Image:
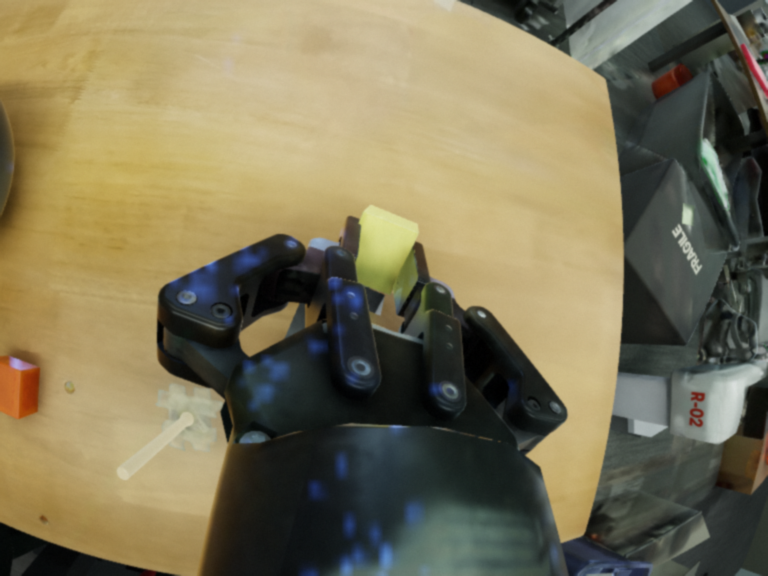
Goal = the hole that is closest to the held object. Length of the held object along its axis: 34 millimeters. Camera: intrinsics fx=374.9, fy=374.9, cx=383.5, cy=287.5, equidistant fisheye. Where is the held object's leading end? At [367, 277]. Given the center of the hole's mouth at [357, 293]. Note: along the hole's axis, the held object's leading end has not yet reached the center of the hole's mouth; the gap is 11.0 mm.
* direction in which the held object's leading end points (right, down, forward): [-0.39, 0.87, 0.32]
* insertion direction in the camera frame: [-0.45, 0.83, 0.33]
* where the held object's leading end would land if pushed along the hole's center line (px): [358, 295]
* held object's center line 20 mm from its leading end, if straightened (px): [384, 243]
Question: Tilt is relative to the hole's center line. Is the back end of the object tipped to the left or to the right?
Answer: left
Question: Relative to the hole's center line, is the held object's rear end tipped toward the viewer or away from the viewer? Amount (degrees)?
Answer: away, 0.8°
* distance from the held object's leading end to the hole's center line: 1.6 mm
